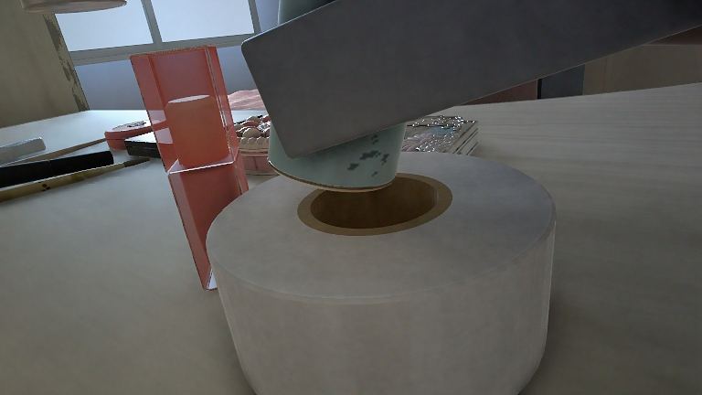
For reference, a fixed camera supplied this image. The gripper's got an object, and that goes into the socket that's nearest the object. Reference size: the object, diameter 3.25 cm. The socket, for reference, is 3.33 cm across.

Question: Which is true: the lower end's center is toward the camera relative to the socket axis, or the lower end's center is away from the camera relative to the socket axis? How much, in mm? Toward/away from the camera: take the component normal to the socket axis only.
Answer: Away, 0.8 mm

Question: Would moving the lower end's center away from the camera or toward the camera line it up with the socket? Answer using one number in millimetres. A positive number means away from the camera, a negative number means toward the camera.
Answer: -0.8

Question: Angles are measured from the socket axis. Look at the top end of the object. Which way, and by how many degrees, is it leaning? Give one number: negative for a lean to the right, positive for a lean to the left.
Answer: -16°

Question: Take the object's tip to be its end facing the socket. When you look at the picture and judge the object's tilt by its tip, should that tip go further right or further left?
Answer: The tip should go further right.

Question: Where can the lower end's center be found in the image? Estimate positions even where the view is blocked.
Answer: (332, 169)

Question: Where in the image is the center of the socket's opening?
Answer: (373, 199)

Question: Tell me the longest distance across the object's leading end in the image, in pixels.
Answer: 130 px

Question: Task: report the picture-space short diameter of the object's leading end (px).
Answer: 41 px

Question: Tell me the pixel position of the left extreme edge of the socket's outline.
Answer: (310, 207)

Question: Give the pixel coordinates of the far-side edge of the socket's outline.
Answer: (368, 177)

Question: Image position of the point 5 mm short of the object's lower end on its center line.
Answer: (334, 150)

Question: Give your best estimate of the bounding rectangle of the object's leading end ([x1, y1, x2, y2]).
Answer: [266, 149, 395, 194]

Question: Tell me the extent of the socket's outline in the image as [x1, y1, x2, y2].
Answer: [310, 176, 438, 228]

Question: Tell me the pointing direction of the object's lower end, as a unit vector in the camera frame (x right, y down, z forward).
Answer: [-0.15, 0.92, 0.37]

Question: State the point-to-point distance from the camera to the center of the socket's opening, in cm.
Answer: 10.4 cm

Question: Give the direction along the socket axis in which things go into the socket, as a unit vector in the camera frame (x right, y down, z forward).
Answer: [0.12, 0.92, 0.38]

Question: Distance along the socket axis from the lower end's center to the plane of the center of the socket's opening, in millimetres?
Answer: 9.2 mm

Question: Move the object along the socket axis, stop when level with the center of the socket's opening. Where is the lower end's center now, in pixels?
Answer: (337, 202)
